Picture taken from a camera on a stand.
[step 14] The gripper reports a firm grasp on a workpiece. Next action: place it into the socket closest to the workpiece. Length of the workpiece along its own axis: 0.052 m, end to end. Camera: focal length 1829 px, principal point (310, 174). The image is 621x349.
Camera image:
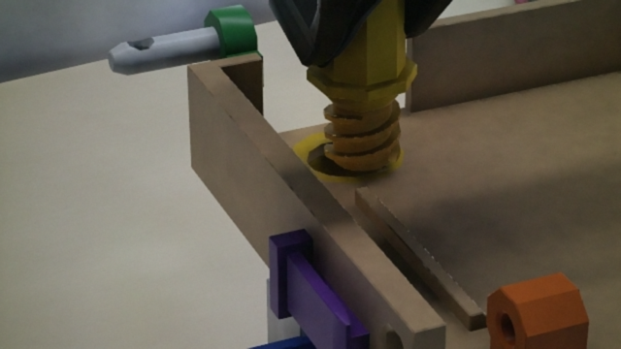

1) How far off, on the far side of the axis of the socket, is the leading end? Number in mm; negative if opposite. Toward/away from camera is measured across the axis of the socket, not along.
-5.2
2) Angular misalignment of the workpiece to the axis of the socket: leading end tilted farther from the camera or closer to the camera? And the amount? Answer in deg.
0 degrees
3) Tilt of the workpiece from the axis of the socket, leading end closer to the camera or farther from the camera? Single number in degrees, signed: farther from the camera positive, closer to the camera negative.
0
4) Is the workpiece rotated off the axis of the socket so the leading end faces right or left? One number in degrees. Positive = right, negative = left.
1
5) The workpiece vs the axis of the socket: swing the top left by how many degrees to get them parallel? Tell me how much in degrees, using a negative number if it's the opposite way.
-1
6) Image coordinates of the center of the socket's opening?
(347, 155)
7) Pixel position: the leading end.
(362, 157)
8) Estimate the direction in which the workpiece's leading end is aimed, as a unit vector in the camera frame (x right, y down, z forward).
[0.02, 0.88, 0.48]
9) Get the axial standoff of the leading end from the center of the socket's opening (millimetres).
2.3 mm
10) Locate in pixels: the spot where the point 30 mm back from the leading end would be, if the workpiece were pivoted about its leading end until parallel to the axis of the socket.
(363, 44)
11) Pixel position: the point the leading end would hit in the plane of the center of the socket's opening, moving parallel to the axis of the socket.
(362, 165)
